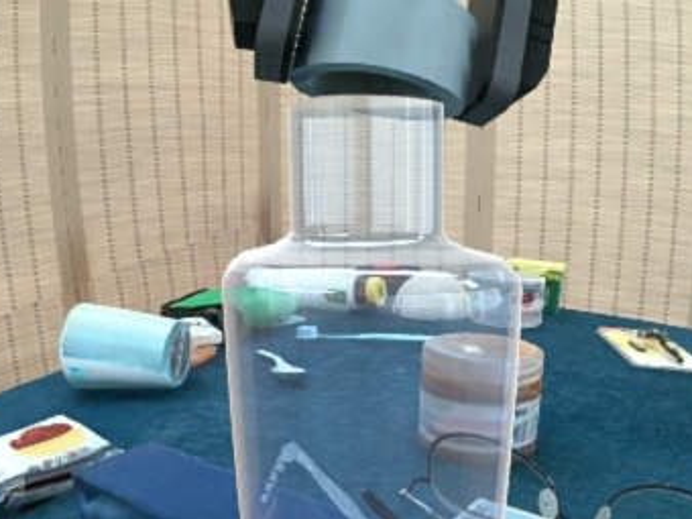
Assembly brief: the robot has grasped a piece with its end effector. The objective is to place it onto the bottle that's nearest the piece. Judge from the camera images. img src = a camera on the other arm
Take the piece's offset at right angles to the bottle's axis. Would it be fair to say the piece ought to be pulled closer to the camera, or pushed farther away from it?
pulled
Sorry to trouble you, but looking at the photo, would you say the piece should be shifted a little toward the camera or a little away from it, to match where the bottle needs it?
toward
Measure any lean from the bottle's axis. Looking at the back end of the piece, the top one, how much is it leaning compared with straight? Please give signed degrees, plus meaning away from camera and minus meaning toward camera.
+7°
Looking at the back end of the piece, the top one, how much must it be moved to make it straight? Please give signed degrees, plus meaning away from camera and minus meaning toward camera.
-7°
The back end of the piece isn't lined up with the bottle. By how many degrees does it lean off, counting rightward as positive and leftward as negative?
+11°
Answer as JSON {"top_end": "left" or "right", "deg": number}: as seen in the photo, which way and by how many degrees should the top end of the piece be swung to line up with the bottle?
{"top_end": "left", "deg": 11}
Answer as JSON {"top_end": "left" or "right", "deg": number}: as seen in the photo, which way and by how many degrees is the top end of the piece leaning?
{"top_end": "right", "deg": 11}
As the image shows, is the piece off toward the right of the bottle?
Yes
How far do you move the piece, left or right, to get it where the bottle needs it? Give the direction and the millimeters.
2.2 mm left
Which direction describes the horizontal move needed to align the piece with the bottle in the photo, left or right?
Left
